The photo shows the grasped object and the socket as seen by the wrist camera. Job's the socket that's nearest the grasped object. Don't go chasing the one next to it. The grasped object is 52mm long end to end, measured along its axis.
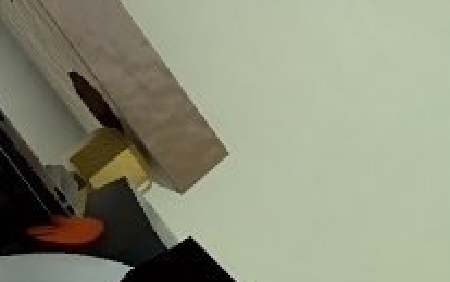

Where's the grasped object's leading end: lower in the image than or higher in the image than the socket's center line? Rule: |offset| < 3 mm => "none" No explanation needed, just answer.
lower
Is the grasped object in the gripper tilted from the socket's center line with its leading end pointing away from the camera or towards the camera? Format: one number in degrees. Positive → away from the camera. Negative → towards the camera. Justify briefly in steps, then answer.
If it were straight, the grasped object would be seen about 78° from end-on
It's seen about 77° from end-on
Its rear end leans 78 - 77 = 1° towards the camera, so its leading end points away from the camera
Final answer: 1
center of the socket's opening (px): (96, 105)
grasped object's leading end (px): (129, 152)
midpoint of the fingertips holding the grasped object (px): (57, 203)
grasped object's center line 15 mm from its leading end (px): (97, 179)
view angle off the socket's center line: 78°
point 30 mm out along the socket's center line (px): (31, 156)
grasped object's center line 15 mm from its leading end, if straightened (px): (97, 179)
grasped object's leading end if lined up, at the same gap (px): (91, 109)
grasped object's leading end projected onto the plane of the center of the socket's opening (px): (134, 148)
